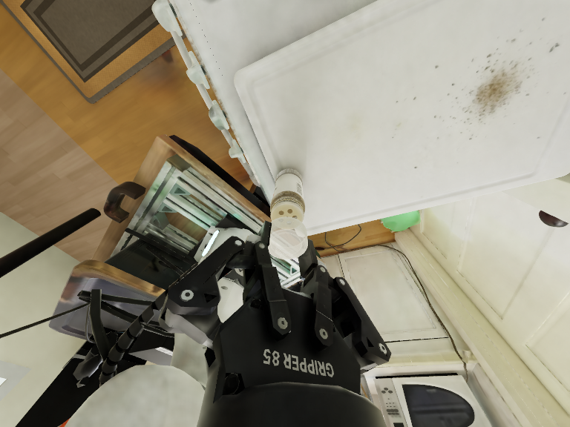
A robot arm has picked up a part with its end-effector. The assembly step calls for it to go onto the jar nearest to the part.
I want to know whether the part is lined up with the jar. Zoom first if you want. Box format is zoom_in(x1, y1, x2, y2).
zoom_in(240, 190, 340, 290)
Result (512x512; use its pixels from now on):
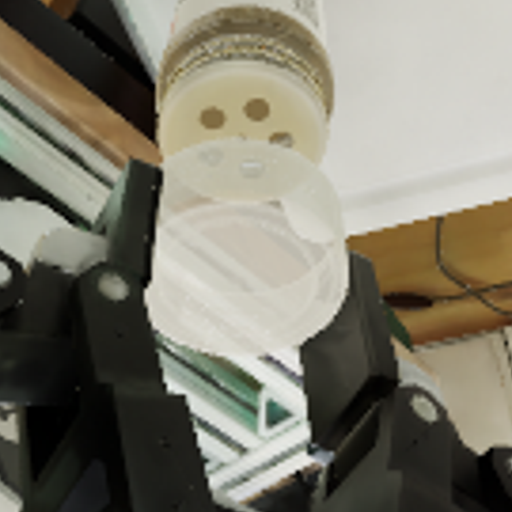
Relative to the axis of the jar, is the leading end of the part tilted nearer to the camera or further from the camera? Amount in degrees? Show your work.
If it were straight, the part would be seen about 41° from end-on
It's seen about 41° from end-on
Its back end leans 41 - 41 = 0°
So: 0 degrees
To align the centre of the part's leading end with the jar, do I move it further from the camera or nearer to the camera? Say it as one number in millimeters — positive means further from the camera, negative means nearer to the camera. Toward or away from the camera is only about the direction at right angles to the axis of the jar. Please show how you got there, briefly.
Leading end at (238, 222), jar at (242, 140)
Gap along the axis ≈ 22.6 mm
Pushed straight on, it lands at (241, 158)
Its miss has a component of 17.6 px further from the camera
Scale that way ≈ 3.47 px/mm
Offset = 17.6 / 3.47 = 5.1 mm
So: -5.1
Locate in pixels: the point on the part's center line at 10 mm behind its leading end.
(237, 254)
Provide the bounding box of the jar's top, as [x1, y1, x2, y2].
[157, 66, 329, 205]
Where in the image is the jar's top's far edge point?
(239, 206)
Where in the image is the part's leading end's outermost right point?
(342, 226)
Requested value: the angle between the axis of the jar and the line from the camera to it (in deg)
36
